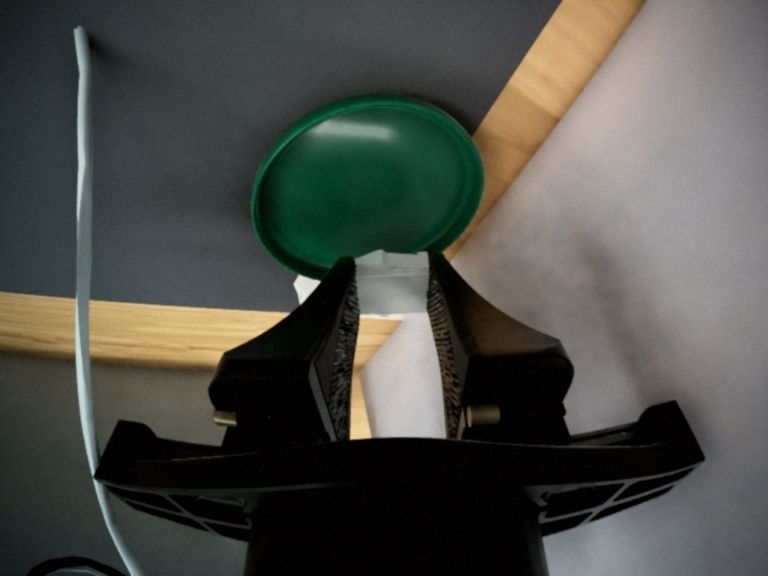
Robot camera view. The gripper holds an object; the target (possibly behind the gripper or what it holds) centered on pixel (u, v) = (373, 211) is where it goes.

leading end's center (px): [391, 277]
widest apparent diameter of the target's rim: 229 px
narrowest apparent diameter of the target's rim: 168 px
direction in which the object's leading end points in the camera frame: [-0.01, -0.76, 0.64]
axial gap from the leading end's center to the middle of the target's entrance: 16.8 mm
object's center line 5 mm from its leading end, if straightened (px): [394, 287]
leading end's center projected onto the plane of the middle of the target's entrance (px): [381, 244]
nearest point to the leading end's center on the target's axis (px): [384, 245]

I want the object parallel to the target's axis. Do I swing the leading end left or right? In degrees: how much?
left, 11°

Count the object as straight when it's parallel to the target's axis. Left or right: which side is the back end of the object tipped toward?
Left

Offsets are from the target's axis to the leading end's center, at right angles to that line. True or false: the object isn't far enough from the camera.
False

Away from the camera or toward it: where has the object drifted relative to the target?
Away from it

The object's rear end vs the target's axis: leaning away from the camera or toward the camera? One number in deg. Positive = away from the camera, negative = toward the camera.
-8

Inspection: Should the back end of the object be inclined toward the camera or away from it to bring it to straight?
The back end should be inclined 8° away from the camera.
